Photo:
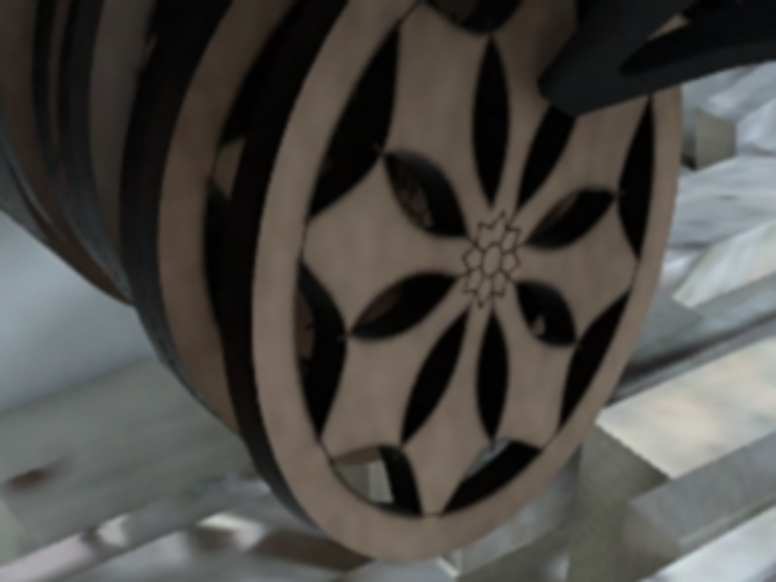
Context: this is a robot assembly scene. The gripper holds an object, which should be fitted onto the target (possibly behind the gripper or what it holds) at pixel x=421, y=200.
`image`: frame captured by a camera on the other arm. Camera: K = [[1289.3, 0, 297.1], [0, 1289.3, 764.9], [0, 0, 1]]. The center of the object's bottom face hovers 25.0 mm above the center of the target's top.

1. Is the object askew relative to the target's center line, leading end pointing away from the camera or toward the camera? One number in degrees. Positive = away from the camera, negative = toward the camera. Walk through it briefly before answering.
Leading end at [457, 251]
10 mm back along its center line: [492, 260]
If it were straight, that would be at [485, 269]
The difference has a component of 3.2 px away from the camera
At about 3.27 px/mm, that's 3.2 / 3.27 = 1.0 mm
Its back end leans asin(1.0 / 10) = 6° that way, so its leading end points toward the camera
Answer: -6
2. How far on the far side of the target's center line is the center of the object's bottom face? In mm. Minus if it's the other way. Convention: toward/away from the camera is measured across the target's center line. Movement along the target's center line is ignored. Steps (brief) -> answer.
Leading end at [457, 251], target at [421, 200]
Gap along the axis ≈ 25.0 mm
Pushed straight on, it lands at [394, 209]
Its miss has a component of 19.5 px toward the camera
Scale that way ≈ 3.27 px/mm
Offset = 19.5 / 3.27 = 6.0 mm
Answer: -6.0
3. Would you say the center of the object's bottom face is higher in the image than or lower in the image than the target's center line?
Lower
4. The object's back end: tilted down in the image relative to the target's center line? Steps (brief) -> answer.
Leading end at [457, 251]
10 mm back along its center line: [492, 260]
If it were straight, that would be at [485, 269]
The difference has a component of 11.0 px up in the image
At about 5.05 px/mm, that's 11.0 / 5.05 = 2.2 mm
Its back end leans asin(2.2 / 10) = 13° that way, so its leading end points down in the image
Answer: No
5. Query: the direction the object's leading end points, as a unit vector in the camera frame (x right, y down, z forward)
[-0.68, -0.44, 0.59]
